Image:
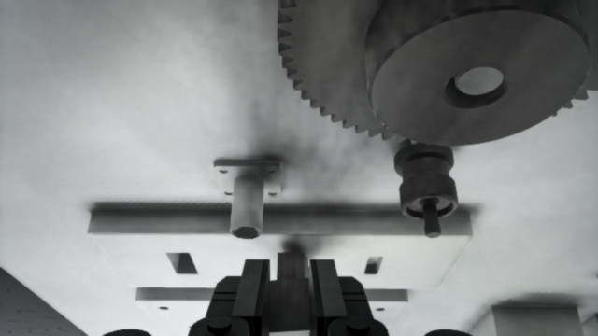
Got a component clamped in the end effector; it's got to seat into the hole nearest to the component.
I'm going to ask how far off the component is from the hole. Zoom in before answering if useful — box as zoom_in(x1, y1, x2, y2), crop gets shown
zoom_in(200, 176, 360, 336)
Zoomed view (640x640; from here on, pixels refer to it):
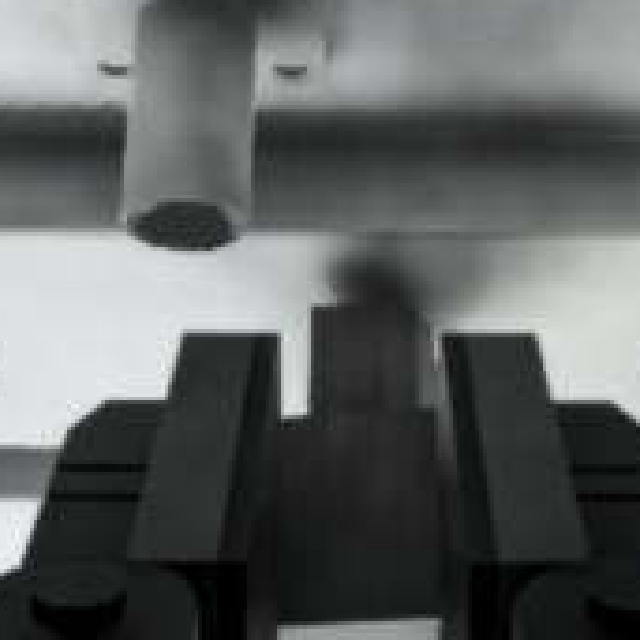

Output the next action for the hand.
Swing the component's back end 4.9 degrees to the far side, pivoting on its leading end. Move the component 0.0088 m to the far side. Then push it straight in.

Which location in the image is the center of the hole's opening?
[374, 353]

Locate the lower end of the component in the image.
[381, 349]

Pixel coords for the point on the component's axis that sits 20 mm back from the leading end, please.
[379, 593]

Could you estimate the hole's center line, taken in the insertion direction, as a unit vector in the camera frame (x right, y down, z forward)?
[0.00, -0.86, 0.52]

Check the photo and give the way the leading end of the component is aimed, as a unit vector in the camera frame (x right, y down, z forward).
[0.00, -0.81, 0.59]

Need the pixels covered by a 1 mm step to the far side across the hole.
4.3

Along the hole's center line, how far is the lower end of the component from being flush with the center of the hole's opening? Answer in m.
0.0031 m

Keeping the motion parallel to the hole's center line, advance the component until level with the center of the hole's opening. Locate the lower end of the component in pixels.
[381, 313]
